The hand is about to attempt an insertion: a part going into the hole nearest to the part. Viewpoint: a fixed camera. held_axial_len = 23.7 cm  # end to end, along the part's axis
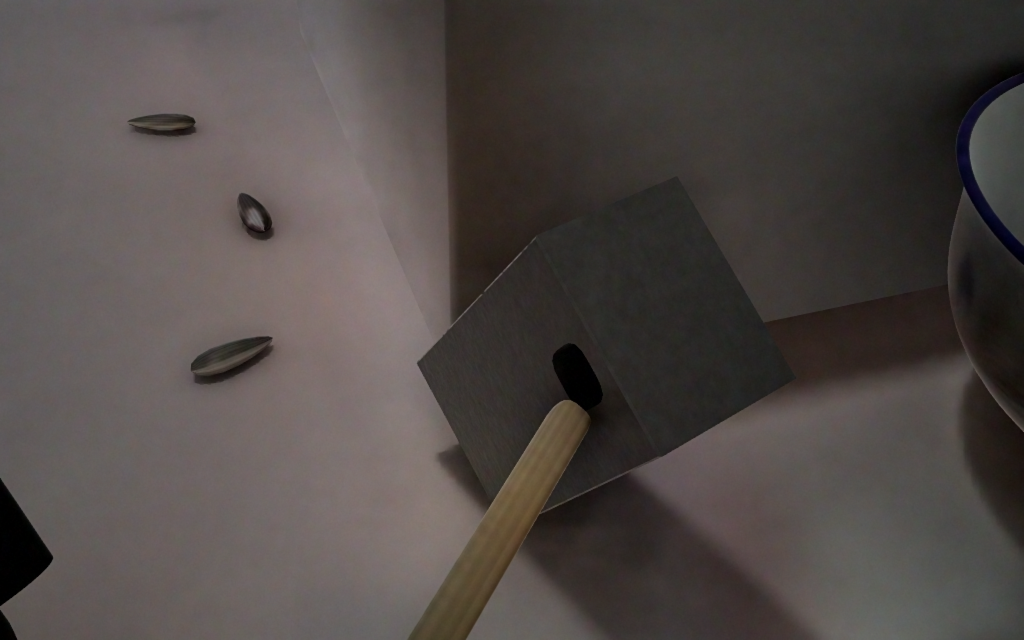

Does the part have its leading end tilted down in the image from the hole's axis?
No
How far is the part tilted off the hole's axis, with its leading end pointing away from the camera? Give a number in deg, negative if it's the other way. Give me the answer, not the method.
14
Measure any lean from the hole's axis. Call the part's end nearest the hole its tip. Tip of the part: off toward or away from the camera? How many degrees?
Away, 14°
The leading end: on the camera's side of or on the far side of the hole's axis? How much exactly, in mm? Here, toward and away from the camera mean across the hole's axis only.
Far side, 2.6 mm
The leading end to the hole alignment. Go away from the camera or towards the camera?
Towards
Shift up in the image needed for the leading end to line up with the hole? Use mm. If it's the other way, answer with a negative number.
5.1
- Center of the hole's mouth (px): (576, 377)
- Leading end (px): (573, 411)
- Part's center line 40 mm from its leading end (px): (467, 589)
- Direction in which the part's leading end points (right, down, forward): [0.44, -0.62, 0.65]
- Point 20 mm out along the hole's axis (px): (484, 424)
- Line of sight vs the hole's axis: 60°
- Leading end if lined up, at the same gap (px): (567, 382)
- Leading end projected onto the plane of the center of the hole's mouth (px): (583, 406)
